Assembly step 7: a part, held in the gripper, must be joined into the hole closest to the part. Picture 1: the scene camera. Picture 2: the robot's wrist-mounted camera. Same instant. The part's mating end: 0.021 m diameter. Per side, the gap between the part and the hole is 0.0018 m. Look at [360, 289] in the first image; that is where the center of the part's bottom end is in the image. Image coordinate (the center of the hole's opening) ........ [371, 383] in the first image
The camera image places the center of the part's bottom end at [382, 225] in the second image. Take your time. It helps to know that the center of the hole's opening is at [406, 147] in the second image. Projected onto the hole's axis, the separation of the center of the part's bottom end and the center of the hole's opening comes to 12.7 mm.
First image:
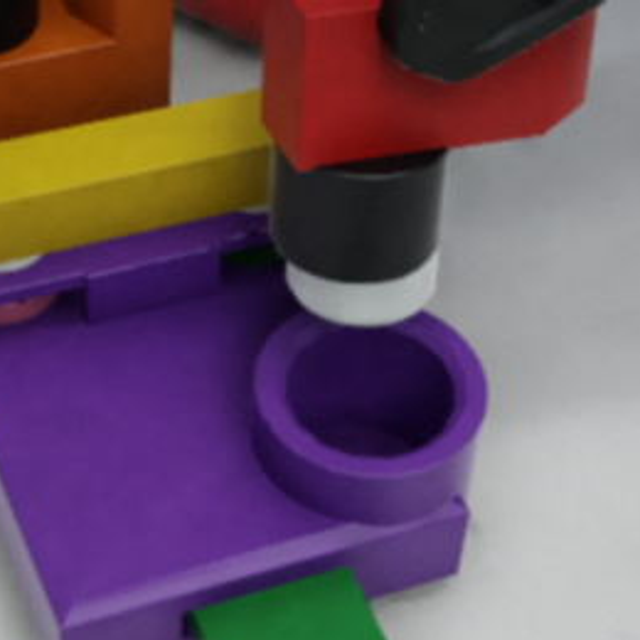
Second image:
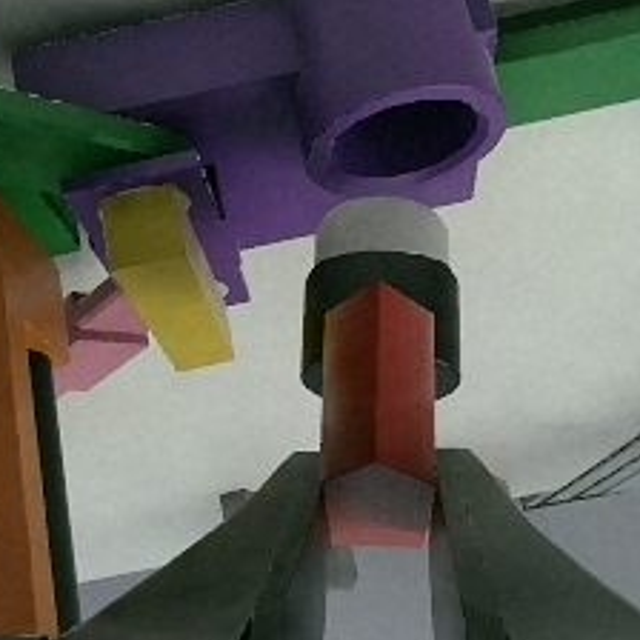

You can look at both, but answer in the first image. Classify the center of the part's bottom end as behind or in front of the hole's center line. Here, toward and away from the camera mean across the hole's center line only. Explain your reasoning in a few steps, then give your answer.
The first image: leading end at [360, 289], hole at [371, 383]
The second image: leading end at [382, 225], hole at [406, 147]
Let g be the gap along the axis, d the offset away from the first image's camera, and s the offset to the right in the first image
s ≈ -3.3 mm
In the first image it looks 12.9 mm out along the axis: 0.65 g + 0.76 d + 0.01 s = 12.9
In the second image it looks 10.8 mm out along the axis: 0.88 g - 0.27 d - 0.38 s = 10.8
Solving: g = 12.7 mm, d = 6.1 mm
So: behind
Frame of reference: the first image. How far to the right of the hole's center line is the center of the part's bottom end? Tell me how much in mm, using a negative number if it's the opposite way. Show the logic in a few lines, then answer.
Leading end at [360, 289], hole at [371, 383]
Gap along the axis ≈ 12.7 mm
Pushed straight in, it lands at [352, 348]
Its miss has a component of 22.7 px to the left
Scale that way ≈ 6.91 px/mm
Offset = 22.7 / 6.91 = 3.3 mm
So: -3.3
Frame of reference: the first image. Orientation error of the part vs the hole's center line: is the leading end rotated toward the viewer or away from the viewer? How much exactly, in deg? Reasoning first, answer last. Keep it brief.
If it were straight, the part would be seen about 43° from end-on
It's seen about 57° from end-on
Its tail end leans 57 - 43 = 14° away from the viewer, so its leading end points toward the viewer
So: 14° toward
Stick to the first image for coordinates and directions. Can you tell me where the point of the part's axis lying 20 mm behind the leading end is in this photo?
[369, 167]
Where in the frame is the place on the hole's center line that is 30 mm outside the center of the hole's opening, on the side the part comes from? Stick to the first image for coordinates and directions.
[390, 239]
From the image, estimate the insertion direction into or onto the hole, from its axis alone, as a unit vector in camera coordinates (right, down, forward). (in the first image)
[-0.12, 0.61, 0.78]
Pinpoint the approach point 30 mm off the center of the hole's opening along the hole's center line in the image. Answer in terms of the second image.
[452, 315]
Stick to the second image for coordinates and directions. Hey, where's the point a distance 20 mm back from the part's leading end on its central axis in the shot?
[380, 341]
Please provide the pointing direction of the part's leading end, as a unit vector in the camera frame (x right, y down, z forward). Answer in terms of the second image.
[0.04, -0.91, 0.42]
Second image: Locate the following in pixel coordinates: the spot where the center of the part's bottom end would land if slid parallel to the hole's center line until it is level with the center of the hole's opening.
[364, 156]
